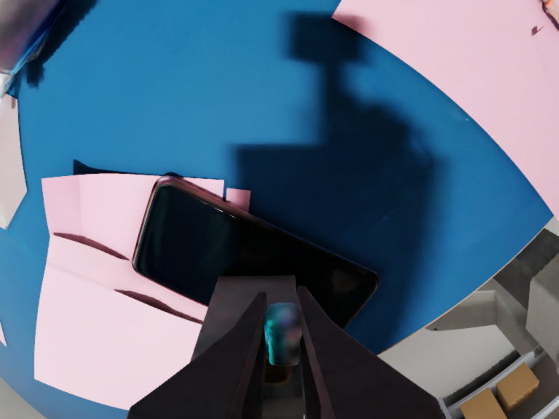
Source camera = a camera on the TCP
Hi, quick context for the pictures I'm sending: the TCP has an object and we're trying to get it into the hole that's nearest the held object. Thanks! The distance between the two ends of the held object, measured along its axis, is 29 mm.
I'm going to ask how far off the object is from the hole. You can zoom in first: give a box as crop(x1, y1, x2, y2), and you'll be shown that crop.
crop(220, 280, 340, 400)
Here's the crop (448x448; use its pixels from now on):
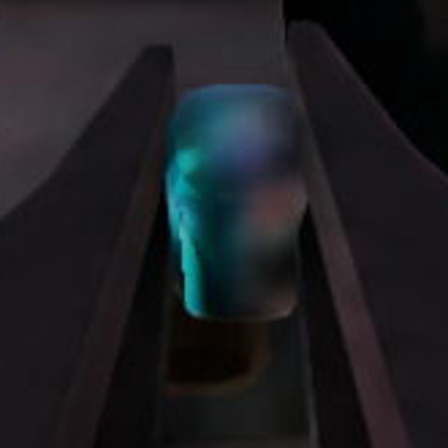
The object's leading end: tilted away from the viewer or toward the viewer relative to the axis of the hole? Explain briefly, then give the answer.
If it were straight, the object would be seen about 39° from end-on
It's seen about 35° from end-on
Its rear end leans 39 - 35 = 4° toward the viewer, so its leading end points away from the viewer
Final answer: away
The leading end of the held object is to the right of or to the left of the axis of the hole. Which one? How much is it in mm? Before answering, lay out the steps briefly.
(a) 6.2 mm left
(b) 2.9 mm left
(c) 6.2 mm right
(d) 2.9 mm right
Leading end at (239, 282), hole at (188, 327)
Gap along the axis ≈ 2.2 mm
Pushed straight in, it lands at (240, 293)
Its miss has a component of 53.4 px to the right
Scale that way ≈ 8.56 px/mm
Offset = 53.4 / 8.56 = 6.2 mm
Final answer: c
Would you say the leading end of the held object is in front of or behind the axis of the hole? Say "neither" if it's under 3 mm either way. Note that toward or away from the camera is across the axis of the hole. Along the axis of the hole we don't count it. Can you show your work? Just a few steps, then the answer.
Leading end at (239, 282), hole at (188, 327)
Gap along the axis ≈ 2.2 mm
Pushed straight in, it lands at (240, 293)
Its miss has a component of 31.0 px away from the viewer
Scale that way ≈ 6.4 px/mm
Offset = 31.0 / 6.4 = 4.8 mm
Final answer: behind
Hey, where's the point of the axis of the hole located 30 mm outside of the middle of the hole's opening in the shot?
(173, 145)
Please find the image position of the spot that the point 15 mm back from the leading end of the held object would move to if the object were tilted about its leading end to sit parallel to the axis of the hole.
(237, 197)
